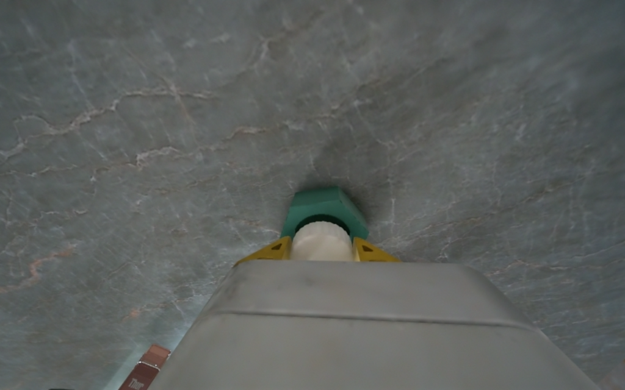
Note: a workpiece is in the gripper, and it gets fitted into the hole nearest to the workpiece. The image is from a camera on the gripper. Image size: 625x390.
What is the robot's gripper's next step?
Tilt the workpiece's rear end 3 degrees away from the camera, pivoting on its leading end. Shift the workpiece 1.9 mm towards the camera. Then slide it straight in.
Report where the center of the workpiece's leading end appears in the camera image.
(321, 247)
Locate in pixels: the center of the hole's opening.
(322, 239)
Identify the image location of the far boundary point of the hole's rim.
(321, 261)
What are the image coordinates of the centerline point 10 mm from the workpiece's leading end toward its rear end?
(321, 256)
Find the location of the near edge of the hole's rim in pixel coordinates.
(322, 213)
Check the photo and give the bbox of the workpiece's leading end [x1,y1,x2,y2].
[292, 221, 351, 270]
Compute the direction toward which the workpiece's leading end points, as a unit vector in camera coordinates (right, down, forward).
[0.05, -0.36, 0.93]
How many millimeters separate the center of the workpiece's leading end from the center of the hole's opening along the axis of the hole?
6.8 mm
